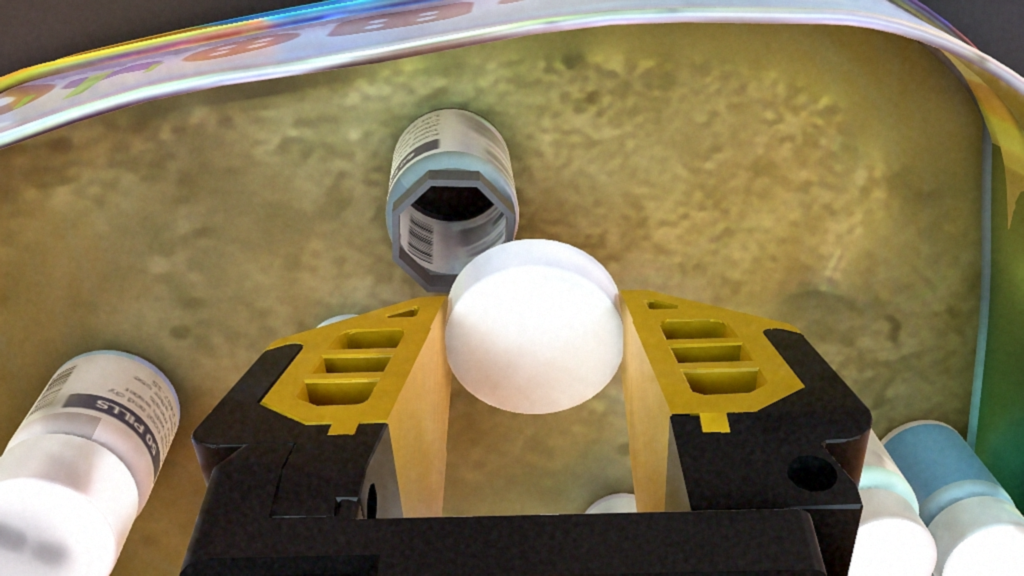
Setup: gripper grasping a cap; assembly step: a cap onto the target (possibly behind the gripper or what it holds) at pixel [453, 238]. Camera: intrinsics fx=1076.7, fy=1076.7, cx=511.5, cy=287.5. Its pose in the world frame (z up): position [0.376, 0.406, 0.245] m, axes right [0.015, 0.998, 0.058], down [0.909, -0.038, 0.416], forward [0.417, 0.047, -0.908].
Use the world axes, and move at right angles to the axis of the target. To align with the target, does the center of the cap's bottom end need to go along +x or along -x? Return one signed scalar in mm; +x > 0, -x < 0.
-3.8
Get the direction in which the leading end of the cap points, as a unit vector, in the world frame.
[-0.15, 0.07, -0.99]
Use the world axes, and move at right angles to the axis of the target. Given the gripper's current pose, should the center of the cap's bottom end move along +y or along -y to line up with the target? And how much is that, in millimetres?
-y, 14.9 mm
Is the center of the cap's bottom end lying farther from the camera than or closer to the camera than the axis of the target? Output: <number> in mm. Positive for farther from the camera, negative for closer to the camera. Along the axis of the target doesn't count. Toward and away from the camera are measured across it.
4.8
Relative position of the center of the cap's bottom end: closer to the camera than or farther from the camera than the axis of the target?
farther
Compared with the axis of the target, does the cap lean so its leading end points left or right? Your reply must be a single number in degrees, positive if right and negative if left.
5
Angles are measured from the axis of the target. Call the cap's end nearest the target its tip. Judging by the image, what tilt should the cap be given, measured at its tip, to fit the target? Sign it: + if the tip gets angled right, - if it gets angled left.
-5°
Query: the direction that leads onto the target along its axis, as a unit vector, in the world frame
[0.00, 0.00, -1.00]
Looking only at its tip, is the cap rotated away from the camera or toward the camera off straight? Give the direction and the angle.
Toward the camera, 8°
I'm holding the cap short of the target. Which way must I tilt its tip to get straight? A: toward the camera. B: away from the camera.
B
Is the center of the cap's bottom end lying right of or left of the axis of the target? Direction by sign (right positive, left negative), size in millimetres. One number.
14.6
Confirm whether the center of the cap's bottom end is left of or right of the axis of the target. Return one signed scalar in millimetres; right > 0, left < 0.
14.6
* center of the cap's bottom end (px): (534, 312)
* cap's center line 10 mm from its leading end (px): (534, 343)
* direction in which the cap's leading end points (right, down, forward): [0.01, -0.55, 0.84]
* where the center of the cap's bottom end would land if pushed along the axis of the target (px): (523, 251)
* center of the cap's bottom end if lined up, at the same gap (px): (454, 297)
